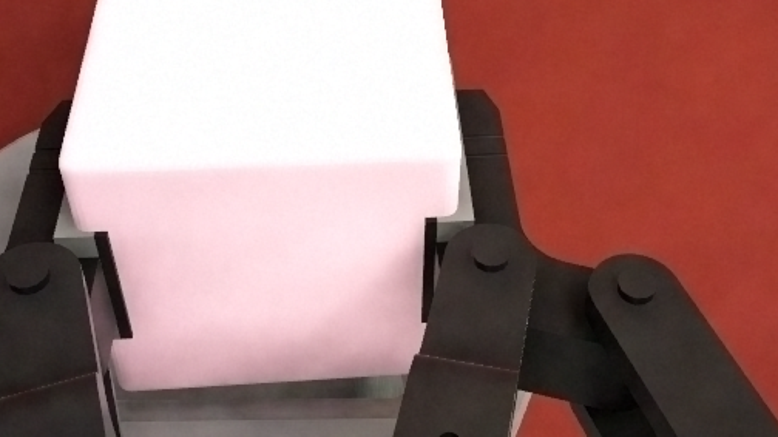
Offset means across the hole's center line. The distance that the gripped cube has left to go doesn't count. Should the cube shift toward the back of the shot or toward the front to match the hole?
Toward the back
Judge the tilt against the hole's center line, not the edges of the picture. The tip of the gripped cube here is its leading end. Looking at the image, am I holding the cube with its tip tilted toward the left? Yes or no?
No
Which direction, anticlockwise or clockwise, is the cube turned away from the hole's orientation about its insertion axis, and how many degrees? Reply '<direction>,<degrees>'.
clockwise,4.5
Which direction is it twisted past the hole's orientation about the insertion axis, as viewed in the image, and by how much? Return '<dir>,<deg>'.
clockwise,4.5
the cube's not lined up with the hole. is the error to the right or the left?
to the right
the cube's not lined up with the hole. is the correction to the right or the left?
to the left
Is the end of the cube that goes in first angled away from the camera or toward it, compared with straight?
away
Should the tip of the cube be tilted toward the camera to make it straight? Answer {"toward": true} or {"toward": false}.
{"toward": true}
